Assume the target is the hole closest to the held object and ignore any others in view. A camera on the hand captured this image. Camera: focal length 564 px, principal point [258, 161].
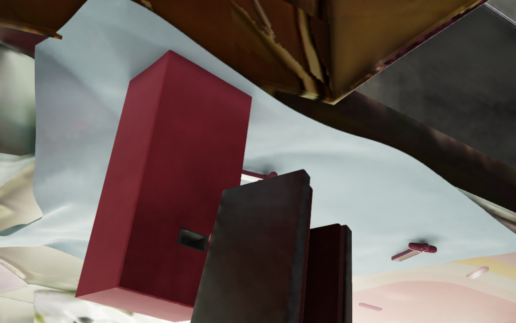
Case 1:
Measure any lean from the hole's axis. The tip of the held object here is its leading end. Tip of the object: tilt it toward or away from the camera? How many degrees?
Away, 21°
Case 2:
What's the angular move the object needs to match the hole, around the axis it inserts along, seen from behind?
11 degrees counterclockwise
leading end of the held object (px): [212, 241]
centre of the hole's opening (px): [193, 240]
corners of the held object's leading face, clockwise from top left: [207, 233], [217, 244], [216, 249], [206, 239]
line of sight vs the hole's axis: 36 degrees
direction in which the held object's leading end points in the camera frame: [-0.86, 0.28, 0.42]
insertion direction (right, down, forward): [-0.65, 0.27, 0.71]
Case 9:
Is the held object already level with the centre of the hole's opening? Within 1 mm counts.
no
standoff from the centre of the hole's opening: 9 mm
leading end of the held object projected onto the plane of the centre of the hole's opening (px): [195, 246]
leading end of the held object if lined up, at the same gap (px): [210, 234]
